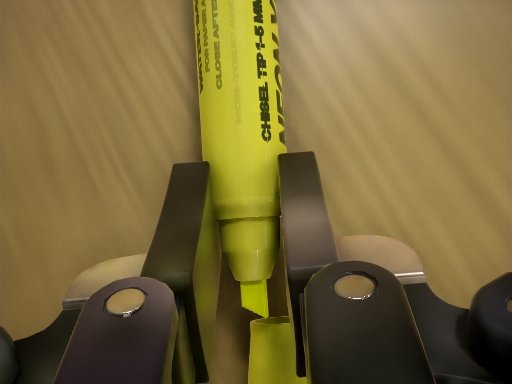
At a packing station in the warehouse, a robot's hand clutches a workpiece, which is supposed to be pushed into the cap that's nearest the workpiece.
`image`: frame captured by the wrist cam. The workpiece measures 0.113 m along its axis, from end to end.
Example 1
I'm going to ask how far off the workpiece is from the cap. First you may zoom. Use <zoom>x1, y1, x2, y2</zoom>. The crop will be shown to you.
<zoom>190, 174, 400, 384</zoom>
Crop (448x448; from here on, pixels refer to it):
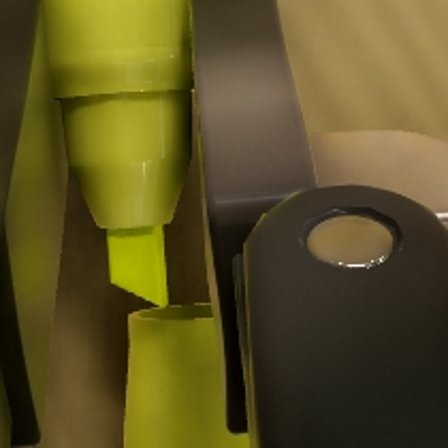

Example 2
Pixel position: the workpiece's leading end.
(150,306)

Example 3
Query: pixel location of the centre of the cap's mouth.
(202,311)

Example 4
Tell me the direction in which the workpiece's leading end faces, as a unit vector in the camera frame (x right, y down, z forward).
[0.07, 0.99, -0.08]

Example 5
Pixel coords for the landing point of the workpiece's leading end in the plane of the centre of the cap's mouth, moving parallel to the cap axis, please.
(151,325)

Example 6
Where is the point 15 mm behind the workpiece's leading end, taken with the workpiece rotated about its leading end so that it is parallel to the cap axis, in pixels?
(140,143)

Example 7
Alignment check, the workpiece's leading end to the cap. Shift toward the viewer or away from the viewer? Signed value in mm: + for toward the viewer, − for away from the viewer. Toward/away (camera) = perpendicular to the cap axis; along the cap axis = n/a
-10
